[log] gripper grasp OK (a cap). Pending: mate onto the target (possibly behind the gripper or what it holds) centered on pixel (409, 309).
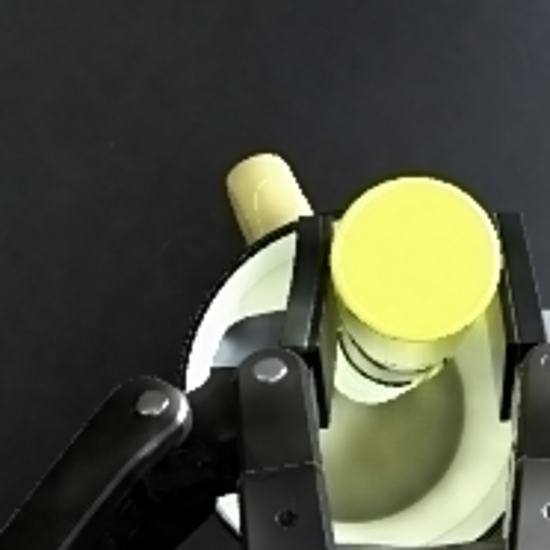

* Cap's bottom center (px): (410, 294)
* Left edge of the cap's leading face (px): (337, 294)
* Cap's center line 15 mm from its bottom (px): (412, 277)
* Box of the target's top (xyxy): [351, 252, 466, 366]
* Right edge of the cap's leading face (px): (482, 294)
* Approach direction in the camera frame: [-0.13, 0.18, 0.97]
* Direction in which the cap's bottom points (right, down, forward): [-0.04, 0.23, 0.97]
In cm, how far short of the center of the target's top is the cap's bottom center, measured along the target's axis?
Hard to tell from nearly end-on: about 0 to 1 cm. A side view would help.
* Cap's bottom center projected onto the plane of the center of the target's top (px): (408, 297)
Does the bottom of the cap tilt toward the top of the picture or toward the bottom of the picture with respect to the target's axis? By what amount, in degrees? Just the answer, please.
2.8° down
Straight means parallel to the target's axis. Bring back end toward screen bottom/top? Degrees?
Toward screen bottom, 2.8°
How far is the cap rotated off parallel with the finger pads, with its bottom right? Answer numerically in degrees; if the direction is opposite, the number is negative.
-1.8
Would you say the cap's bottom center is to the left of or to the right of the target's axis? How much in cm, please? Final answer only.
0.0 cm
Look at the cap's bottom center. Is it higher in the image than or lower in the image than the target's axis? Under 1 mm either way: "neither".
Higher
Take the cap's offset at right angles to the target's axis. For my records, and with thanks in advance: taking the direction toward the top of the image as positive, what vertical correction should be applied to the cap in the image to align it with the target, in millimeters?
-3 mm
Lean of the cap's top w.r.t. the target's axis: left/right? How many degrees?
5.4° left
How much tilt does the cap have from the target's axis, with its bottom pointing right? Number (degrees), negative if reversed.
+5.4
